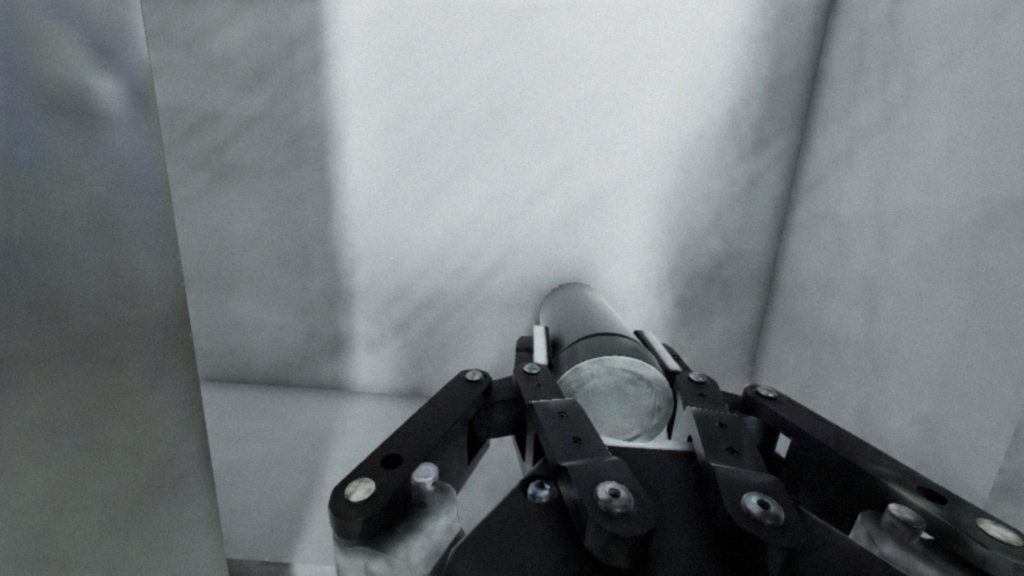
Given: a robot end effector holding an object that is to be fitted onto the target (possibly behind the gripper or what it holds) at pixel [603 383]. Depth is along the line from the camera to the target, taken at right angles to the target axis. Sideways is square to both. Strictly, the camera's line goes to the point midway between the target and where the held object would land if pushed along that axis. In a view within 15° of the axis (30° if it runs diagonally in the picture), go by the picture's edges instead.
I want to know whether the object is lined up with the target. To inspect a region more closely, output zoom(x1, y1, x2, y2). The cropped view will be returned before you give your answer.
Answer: zoom(500, 300, 690, 490)
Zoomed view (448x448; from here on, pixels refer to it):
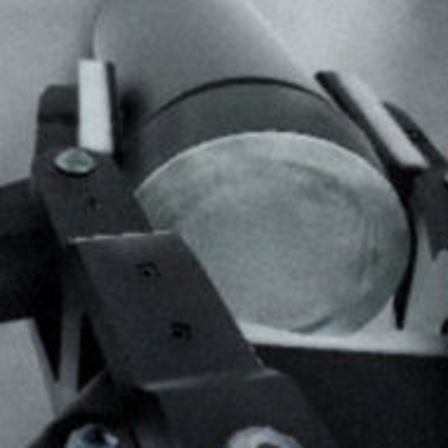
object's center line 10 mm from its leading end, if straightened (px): (258, 232)
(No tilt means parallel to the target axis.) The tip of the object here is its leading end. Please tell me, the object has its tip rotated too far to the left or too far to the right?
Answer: Too far to the right.
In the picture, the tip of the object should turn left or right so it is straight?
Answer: left
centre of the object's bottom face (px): (243, 198)
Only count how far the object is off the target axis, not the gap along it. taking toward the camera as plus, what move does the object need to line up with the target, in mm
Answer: -2 mm
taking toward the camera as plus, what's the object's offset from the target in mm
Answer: +2 mm
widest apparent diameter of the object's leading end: 271 px
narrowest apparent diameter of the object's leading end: 214 px
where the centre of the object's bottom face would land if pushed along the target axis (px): (237, 184)
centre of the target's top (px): (243, 196)
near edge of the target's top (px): (196, 85)
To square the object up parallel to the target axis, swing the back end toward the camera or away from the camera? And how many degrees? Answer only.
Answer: 9 deg toward
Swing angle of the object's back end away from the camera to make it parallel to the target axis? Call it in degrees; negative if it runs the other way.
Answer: -9
